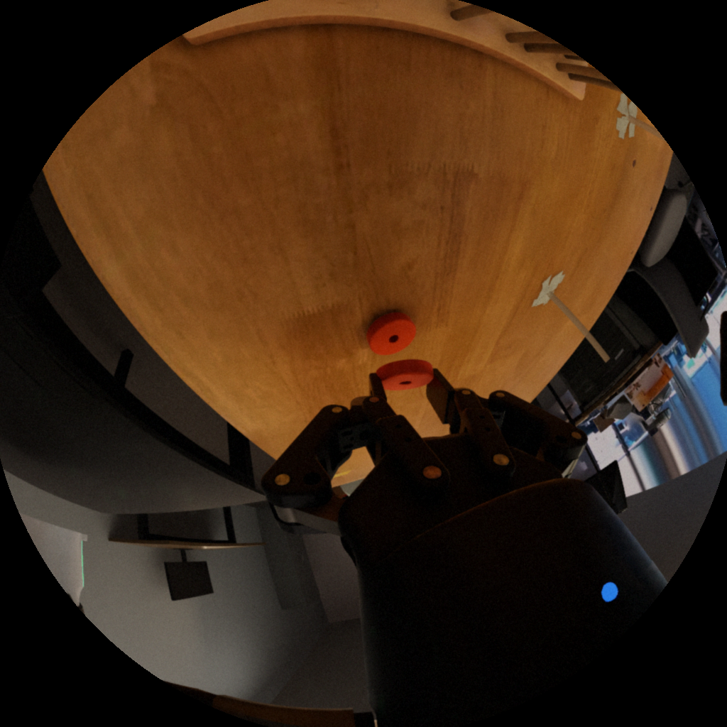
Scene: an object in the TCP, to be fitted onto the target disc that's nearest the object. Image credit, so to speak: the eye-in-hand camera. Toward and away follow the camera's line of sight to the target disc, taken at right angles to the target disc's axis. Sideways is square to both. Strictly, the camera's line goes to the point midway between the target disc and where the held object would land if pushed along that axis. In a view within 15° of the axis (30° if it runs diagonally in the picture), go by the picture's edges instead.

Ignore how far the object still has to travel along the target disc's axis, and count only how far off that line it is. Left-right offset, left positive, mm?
3.2 mm

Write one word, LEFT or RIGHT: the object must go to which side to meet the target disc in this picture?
RIGHT

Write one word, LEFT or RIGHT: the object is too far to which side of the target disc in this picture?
LEFT

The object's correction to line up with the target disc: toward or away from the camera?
Away

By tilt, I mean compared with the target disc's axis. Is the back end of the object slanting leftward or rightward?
It slants leftward.

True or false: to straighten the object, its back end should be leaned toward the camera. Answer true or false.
true

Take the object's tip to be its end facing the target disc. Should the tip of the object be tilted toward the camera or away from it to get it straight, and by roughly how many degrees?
Away from the camera, 11°
